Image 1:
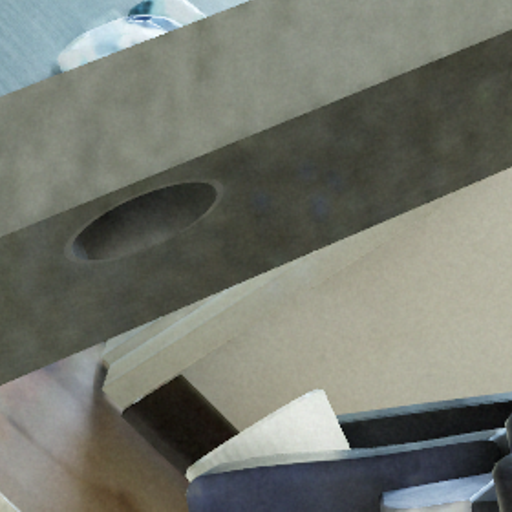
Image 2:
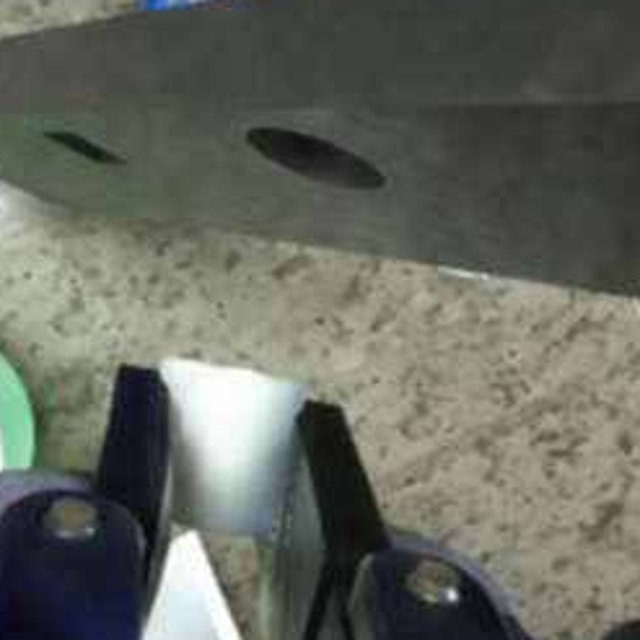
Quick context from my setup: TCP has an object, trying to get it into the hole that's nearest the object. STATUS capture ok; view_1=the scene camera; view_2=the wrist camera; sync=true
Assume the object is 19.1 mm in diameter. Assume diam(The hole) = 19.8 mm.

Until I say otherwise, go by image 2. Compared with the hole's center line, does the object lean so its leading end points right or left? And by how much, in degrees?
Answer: Left, 10 degrees

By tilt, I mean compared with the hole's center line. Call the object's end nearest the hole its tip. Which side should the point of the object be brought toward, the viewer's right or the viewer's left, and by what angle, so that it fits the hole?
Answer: The viewer's right, 10°

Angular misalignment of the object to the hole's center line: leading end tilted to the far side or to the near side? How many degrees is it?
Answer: Far side, 1 degree

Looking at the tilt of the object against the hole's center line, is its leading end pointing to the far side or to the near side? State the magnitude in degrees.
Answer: Far side, 1 degree

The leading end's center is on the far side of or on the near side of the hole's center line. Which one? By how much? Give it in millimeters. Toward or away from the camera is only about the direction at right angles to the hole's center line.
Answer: Near side, 2.6 mm

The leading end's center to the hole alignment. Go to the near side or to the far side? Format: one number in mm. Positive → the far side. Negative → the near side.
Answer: 2.6

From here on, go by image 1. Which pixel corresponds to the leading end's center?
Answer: (252, 428)

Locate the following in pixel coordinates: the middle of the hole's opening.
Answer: (145, 222)

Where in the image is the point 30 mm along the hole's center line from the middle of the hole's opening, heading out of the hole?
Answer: (238, 439)

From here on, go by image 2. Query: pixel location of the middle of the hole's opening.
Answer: (314, 160)

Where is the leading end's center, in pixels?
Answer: (235, 370)

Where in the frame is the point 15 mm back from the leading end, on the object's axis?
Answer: (213, 488)

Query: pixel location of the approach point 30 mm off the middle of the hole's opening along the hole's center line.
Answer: (235, 371)

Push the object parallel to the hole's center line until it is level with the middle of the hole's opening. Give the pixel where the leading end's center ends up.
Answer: (316, 155)

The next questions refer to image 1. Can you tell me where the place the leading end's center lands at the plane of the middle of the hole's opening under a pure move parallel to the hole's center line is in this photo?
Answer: (158, 211)

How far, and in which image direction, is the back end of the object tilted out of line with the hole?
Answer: 7° to the right

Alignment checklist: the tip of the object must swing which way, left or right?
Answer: right
